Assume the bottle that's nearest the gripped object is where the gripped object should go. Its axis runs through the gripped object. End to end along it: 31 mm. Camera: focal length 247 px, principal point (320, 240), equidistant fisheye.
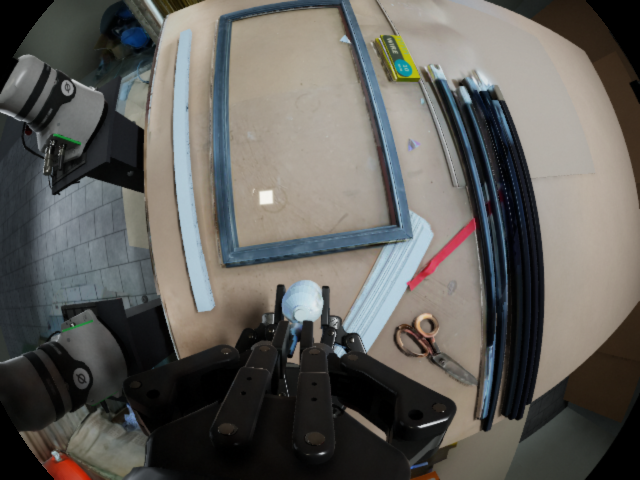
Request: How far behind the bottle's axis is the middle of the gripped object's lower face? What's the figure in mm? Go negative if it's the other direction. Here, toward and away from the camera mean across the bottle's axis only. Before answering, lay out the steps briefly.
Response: Leading end at (296, 331), bottle at (300, 315)
Gap along the axis ≈ 25.7 mm
Pushed straight on, it lands at (298, 320)
Its miss has a component of 4.8 px away from the viewer
Scale that way ≈ 1.22 px/mm
Offset = 4.8 / 1.22 = 3.9 mm
Answer: +3.9
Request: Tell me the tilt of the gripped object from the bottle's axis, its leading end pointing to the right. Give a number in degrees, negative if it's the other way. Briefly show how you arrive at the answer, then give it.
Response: Leading end at (296, 331)
30 mm back along its center line: (289, 354)
If it were straight, that would be at (292, 349)
The difference has a component of 1.4 px to the left
At about 1.79 px/mm, that's 1.4 / 1.79 = 0.8 mm
Its back end leans asin(0.8 / 30) = 2° that way, so its leading end points to the right
Answer: +2
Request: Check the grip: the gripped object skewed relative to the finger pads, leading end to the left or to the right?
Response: Right
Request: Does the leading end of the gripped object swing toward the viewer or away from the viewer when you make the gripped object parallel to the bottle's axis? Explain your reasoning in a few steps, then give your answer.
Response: If it were straight, the gripped object would be seen about 21° from end-on
It's seen about 27° from end-on
Its back end leans 27 - 21 = 6° away from the viewer, so its leading end points toward the viewer
Answer: Away
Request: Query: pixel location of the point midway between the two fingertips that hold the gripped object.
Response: (296, 334)
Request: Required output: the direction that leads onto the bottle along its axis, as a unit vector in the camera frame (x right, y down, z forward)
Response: [-0.02, 0.02, 1.00]
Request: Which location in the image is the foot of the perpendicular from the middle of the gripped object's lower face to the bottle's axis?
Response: (297, 326)
